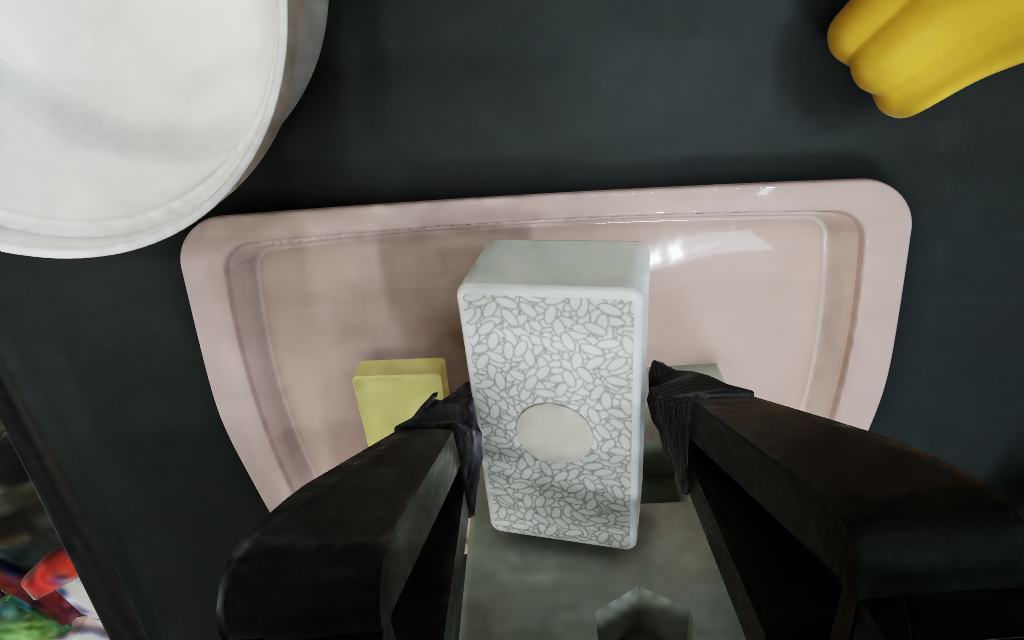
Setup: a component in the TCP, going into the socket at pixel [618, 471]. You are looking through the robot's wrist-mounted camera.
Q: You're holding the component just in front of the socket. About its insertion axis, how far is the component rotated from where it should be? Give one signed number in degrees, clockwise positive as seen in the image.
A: +12.7°

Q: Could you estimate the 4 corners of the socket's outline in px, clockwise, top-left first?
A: (550, 445), (675, 438), (695, 501), (553, 507)

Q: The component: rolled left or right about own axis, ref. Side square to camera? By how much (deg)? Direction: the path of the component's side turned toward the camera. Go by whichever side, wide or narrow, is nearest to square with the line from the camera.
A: Left, 12.2 degrees

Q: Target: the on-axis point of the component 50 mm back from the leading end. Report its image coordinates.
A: (559, 347)

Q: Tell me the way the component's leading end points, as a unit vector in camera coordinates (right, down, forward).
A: [0.09, 0.85, 0.51]

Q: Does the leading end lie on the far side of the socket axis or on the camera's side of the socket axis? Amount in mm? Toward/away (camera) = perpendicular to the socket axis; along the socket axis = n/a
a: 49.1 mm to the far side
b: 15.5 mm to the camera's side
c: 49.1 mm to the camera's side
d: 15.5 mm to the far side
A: b

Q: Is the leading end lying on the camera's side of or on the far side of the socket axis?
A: Camera's side

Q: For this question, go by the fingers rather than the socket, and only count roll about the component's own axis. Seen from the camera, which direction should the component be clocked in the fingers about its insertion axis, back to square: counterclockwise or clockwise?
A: counterclockwise

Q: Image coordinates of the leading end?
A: (569, 506)

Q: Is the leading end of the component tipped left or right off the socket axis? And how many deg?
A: Right, 0.2 degrees

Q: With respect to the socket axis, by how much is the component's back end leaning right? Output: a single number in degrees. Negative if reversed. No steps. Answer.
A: -0.2

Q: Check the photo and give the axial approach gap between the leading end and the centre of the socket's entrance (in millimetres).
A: 2.9 mm

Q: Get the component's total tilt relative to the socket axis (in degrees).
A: 0.2 degrees
